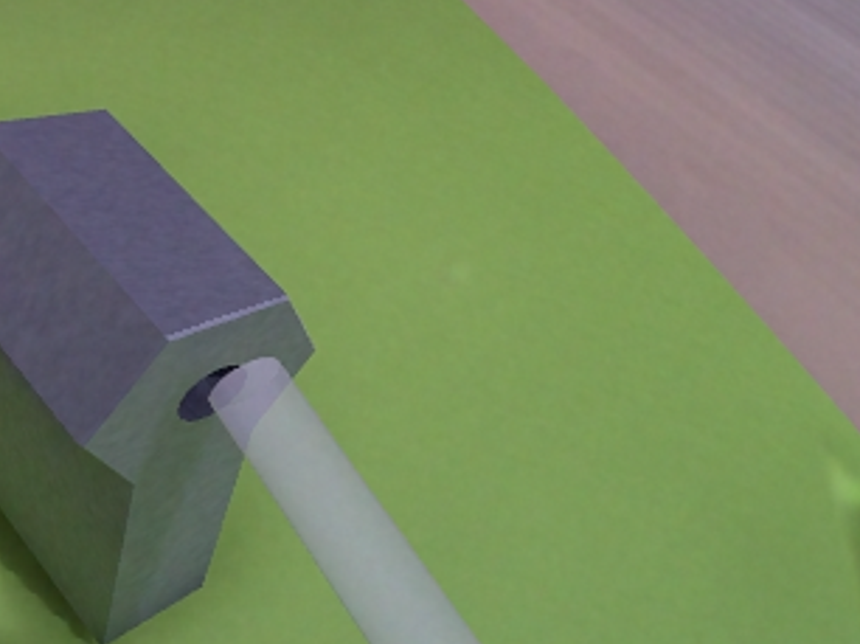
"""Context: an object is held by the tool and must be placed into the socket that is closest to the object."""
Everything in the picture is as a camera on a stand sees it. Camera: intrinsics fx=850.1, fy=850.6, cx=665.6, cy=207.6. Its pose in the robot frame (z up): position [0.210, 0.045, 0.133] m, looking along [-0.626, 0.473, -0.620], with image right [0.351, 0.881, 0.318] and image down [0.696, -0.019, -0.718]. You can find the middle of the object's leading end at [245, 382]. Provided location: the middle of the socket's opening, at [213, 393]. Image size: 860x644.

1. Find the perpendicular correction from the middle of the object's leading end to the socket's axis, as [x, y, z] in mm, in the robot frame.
[0.0, 0.0, -8.4]
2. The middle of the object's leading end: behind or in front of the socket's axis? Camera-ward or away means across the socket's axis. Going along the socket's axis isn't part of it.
In front
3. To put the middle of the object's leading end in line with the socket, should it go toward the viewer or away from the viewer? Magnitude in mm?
Away, 7.8 mm
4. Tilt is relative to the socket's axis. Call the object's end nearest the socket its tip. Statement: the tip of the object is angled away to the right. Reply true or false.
true
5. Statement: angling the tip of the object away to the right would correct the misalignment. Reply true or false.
false
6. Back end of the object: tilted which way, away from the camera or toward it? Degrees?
Away from the camera, 3°
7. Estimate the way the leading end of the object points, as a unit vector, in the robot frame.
[-0.90, -0.43, 0.08]
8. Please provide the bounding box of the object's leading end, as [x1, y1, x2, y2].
[208, 357, 279, 407]
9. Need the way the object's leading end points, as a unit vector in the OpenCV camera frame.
[-0.67, -0.68, 0.31]
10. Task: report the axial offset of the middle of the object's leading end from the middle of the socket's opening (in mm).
5.7 mm
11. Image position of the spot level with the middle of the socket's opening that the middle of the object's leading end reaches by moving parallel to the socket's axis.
[212, 346]
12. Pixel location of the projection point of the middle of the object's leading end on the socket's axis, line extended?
[244, 427]
